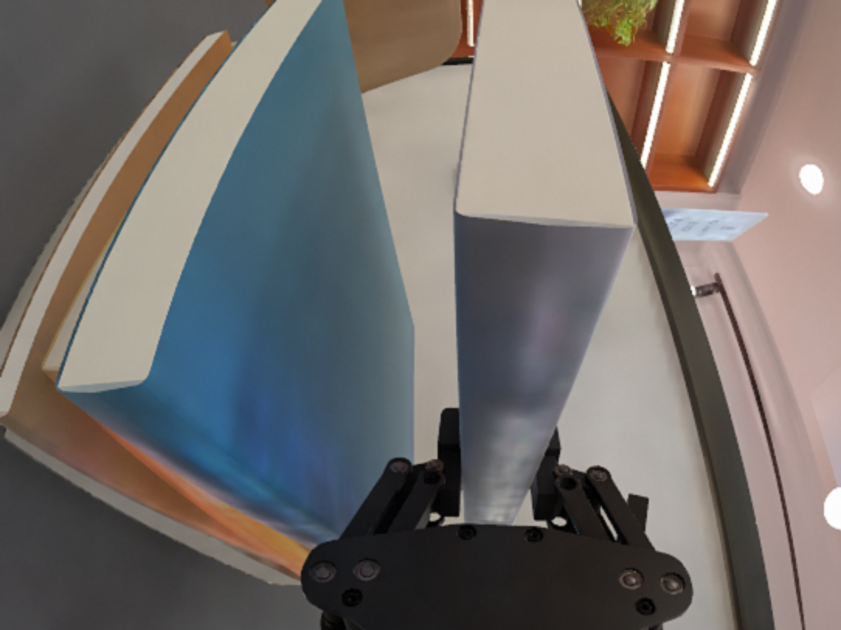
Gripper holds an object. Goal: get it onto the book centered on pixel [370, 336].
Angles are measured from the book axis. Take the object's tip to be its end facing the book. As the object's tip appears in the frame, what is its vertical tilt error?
Tip tilted up
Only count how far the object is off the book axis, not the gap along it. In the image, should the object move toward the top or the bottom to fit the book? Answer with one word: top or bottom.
bottom
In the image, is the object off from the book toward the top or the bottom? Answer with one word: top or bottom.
top
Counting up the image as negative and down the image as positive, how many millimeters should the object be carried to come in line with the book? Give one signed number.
+22.0 mm
